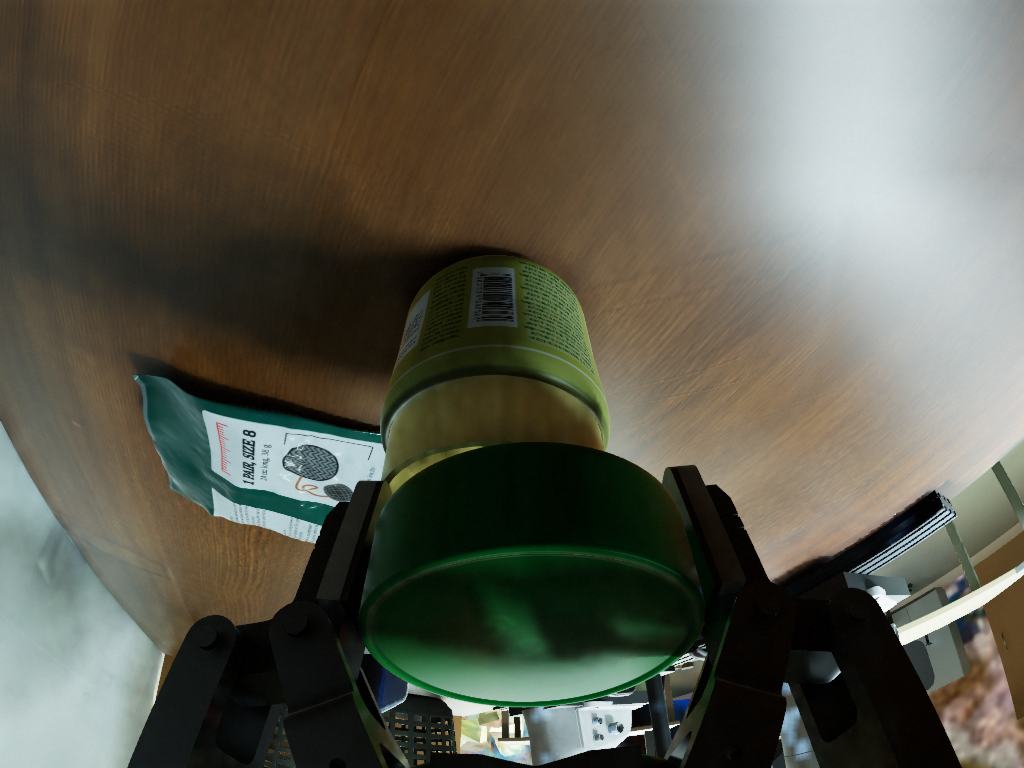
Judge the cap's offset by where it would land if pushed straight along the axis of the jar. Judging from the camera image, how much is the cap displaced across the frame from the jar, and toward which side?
8 mm toward the right

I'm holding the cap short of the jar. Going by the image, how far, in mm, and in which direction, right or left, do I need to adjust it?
8 mm, left

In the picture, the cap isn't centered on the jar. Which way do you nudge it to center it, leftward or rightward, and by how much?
Leftward, 8 mm

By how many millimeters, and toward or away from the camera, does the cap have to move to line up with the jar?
12 mm away from the camera.

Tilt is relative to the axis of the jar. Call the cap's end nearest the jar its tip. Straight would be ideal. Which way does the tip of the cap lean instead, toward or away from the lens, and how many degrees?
Away from the lens, 13°

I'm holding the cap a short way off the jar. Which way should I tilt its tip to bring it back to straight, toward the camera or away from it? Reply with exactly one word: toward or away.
toward

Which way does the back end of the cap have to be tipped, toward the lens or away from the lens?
Away from the lens
